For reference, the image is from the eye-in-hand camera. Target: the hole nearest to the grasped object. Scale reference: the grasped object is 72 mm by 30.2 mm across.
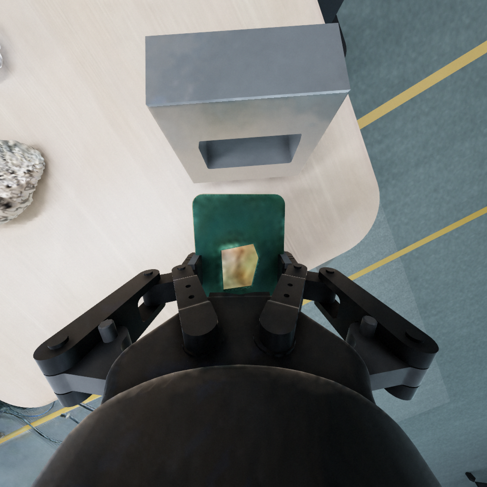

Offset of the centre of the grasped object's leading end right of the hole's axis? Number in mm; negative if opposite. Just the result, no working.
-11.8

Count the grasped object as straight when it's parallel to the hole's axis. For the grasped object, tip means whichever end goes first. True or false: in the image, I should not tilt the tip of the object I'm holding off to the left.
False

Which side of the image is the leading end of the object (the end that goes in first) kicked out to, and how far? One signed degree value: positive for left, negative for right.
-4°

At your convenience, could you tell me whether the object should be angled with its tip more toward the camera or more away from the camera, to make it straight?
Away

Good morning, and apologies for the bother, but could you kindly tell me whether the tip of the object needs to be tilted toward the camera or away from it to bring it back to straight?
Away

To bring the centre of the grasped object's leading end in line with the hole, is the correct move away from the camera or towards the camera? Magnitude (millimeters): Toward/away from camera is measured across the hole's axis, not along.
Towards, 5.1 mm

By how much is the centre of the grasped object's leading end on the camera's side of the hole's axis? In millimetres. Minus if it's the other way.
-5.1
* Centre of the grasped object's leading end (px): (238, 194)
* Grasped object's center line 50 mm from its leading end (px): (239, 254)
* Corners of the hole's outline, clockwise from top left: (196, 141), (304, 133), (290, 162), (206, 169)
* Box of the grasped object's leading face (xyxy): [197, 192, 276, 197]
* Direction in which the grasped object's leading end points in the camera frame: [-0.01, -0.99, -0.15]
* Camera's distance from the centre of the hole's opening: 15.7 cm

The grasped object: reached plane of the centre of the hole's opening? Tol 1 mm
No
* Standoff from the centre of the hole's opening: 31.6 mm
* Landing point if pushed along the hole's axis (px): (235, 159)
